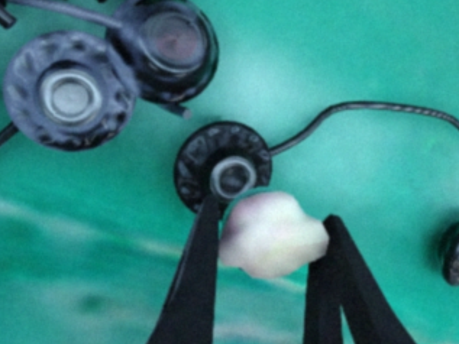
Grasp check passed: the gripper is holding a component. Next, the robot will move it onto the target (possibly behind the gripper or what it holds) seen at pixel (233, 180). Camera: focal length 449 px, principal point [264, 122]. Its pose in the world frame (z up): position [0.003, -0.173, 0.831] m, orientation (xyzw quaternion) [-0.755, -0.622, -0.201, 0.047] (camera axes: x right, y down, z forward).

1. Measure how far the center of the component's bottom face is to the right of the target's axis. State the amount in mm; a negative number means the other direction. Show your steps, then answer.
Leading end at [262, 224], target at [233, 180]
Gap along the axis ≈ 33.6 mm
Pushed straight on, it lands at [230, 189]
Its miss has a component of 3.6 px to the left
Scale that way ≈ 2.59 px/mm
Offset = 3.6 / 2.59 = 1.4 mm
Final answer: -1.4

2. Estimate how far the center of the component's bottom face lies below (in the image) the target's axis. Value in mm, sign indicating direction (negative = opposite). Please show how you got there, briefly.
Leading end at [262, 224], target at [233, 180]
Gap along the axis ≈ 33.6 mm
Pushed straight on, it lands at [230, 189]
Its miss has a component of 9.3 px toward the bottom of the picture
Scale that way ≈ 2.55 px/mm
Offset = 9.3 / 2.55 = 3.6 mm
Final answer: 3.6

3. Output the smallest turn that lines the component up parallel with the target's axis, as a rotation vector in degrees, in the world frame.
[-12, -1, 0]

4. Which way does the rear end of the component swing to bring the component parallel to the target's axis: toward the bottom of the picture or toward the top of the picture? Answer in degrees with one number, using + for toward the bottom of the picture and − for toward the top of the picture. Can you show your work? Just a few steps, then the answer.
Leading end at [262, 224]
10 mm back along its center line: [268, 240]
If it were straight, that would be at [275, 238]
The difference has a component of 1.7 px toward the bottom of the picture
At about 3.27 px/mm, that's 1.7 / 3.27 = 0.5 mm
Its rear end leans asin(0.5 / 10) = 3° that way, so its leading end points toward the top of the picture
Final answer: -3

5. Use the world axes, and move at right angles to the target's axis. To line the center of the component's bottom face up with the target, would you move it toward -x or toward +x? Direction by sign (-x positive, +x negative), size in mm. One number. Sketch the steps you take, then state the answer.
Move to the right ≈ 1.4 mm, along [0.15, 0.99, 0.00]
Move toward the bottom of the picture ≈ -3.7 mm, along [0.99, -0.15, 0.00]
x: 1.4 × 0.15 + -3.7 × 0.99 = -3.5 mm
Final answer: 3.5

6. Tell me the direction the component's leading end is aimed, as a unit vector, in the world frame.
[-0.02, 0.21, -0.98]

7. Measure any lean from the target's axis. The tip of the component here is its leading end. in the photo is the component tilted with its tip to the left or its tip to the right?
right

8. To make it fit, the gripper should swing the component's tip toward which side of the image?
Left

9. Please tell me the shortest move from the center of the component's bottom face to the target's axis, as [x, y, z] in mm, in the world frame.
[-3.4, 2.0, 0.0]

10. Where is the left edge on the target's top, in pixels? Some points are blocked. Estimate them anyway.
[209, 183]

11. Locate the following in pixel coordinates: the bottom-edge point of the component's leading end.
[262, 261]

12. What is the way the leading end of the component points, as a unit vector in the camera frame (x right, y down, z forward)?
[-0.17, -0.24, 0.96]

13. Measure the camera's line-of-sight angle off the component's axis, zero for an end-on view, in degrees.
28°

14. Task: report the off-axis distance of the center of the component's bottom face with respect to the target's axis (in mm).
3.9 mm
